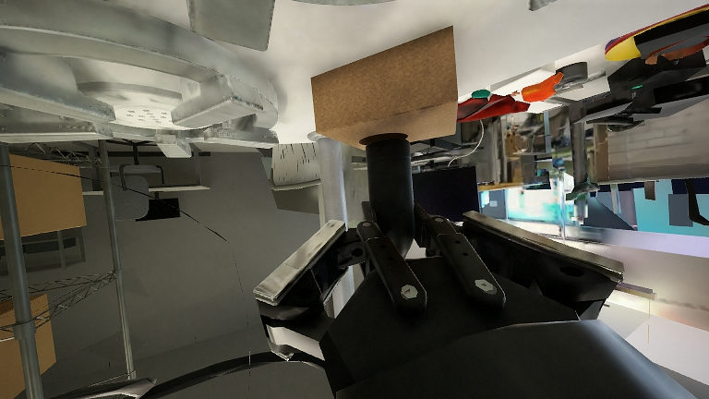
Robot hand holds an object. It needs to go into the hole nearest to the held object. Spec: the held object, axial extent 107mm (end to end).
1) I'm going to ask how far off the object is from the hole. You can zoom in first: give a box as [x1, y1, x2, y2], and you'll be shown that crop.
[280, 80, 480, 280]
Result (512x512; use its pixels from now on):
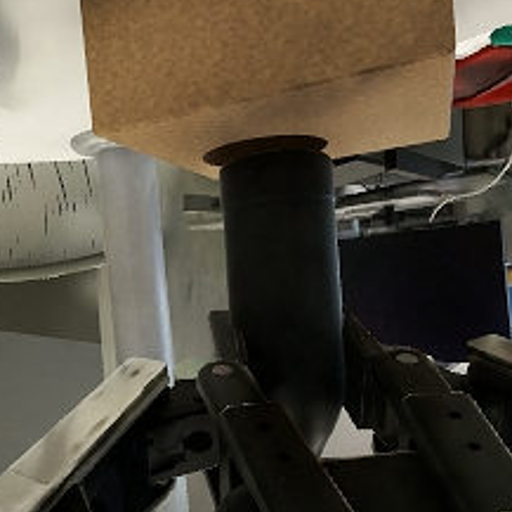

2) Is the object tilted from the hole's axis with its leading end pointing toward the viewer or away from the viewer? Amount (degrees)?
1° away

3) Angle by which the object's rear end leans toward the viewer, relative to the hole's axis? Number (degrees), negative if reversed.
1

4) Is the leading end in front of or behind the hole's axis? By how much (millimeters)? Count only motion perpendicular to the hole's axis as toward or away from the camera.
Can't tell exactly from this view: somewhere between 4 mm in front and 8 mm behind. A closer look or another angle would help.
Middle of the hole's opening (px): x=264, y=152
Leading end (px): x=274, y=162
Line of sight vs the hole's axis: 78°
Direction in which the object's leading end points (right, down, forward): [-0.07, -1.00, -0.02]
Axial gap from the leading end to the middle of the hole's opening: 2 mm
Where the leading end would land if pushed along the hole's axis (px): x=273, y=154
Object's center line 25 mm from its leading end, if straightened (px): x=282, y=251
